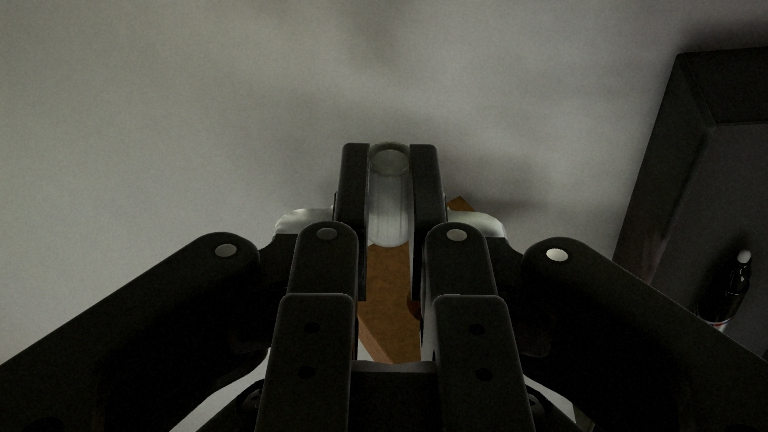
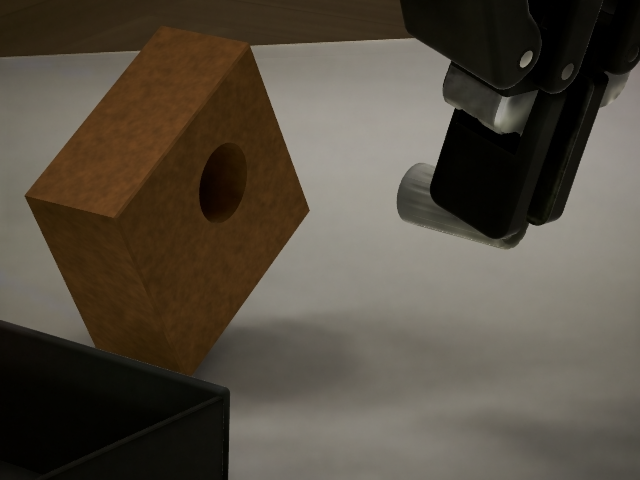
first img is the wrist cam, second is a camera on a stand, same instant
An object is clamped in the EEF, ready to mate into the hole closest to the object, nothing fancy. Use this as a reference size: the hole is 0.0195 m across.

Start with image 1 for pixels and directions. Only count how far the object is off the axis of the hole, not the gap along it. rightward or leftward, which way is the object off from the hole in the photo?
leftward

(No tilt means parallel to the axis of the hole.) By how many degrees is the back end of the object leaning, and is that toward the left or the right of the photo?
6.5°, toward the right.

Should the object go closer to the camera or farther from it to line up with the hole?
Farther

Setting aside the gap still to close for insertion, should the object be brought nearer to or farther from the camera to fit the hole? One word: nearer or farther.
farther
